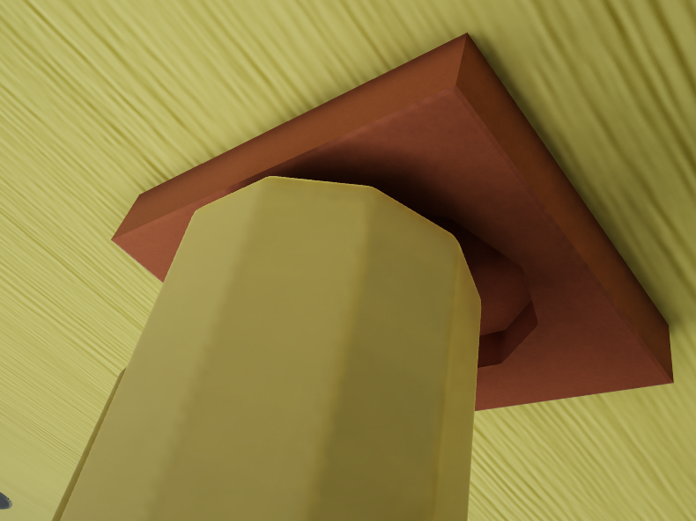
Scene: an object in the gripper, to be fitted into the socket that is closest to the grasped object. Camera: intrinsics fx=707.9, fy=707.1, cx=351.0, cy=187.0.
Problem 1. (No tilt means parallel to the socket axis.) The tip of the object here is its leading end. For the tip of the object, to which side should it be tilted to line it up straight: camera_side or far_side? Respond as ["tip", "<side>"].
["tip", "far_side"]

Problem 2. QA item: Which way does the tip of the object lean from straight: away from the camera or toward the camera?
The tip leans 2° toward the camera.

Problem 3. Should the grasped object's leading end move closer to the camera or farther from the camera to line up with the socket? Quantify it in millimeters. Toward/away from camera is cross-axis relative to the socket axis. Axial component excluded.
20.3 mm farther

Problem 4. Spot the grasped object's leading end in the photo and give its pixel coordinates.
(330, 273)

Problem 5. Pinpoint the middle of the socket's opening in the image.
(398, 299)

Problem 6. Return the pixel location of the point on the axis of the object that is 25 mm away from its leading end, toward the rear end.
(311, 354)

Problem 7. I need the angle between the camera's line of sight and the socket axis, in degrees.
54

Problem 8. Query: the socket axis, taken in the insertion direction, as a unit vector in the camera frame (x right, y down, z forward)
[0.23, -0.69, 0.69]

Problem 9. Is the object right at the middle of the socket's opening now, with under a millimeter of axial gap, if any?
No

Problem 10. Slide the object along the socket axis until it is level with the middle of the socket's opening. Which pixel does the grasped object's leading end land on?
(341, 239)

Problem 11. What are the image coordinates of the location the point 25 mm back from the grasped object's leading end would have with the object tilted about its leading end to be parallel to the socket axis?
(305, 351)
